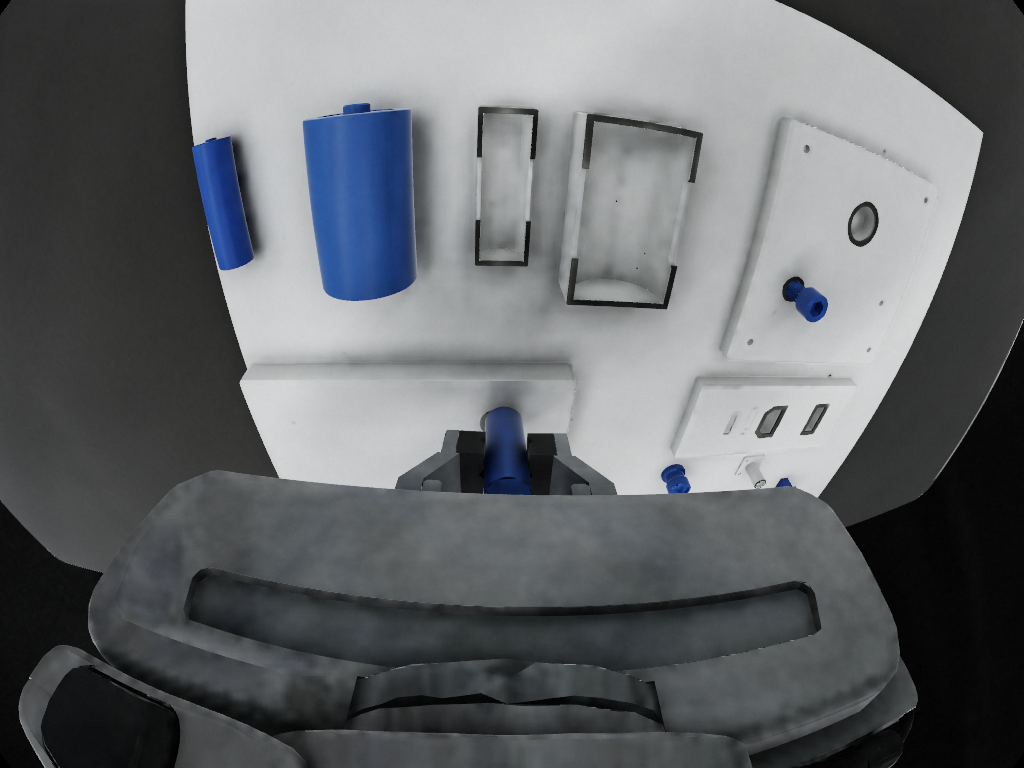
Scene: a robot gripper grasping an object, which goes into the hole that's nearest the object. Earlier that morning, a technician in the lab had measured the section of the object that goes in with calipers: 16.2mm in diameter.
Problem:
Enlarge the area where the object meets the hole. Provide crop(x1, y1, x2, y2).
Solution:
crop(430, 380, 610, 560)
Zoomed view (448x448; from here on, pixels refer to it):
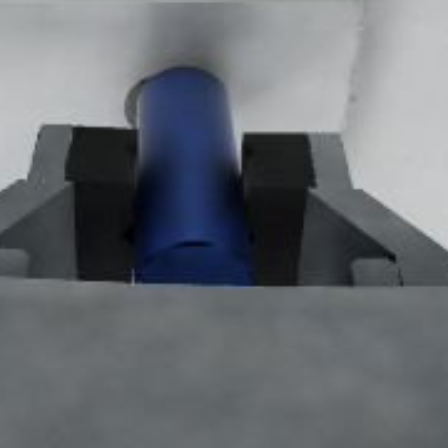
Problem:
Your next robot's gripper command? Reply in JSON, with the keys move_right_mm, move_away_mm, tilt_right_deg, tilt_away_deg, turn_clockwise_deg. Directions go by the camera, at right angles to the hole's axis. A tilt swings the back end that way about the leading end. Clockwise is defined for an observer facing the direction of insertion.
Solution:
{"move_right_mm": -2.1, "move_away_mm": 4.0, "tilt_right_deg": 1, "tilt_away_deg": 13, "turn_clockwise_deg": 0}
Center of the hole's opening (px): (171,108)
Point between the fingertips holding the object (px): (189,162)
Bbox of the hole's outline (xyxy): [125, 72, 219, 141]
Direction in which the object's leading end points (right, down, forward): [-0.04, -0.42, 0.91]
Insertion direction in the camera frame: [-0.06, -0.61, 0.79]
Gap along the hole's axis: 4.0 mm
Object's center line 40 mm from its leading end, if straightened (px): (196,291)
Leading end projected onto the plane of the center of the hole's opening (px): (182,90)
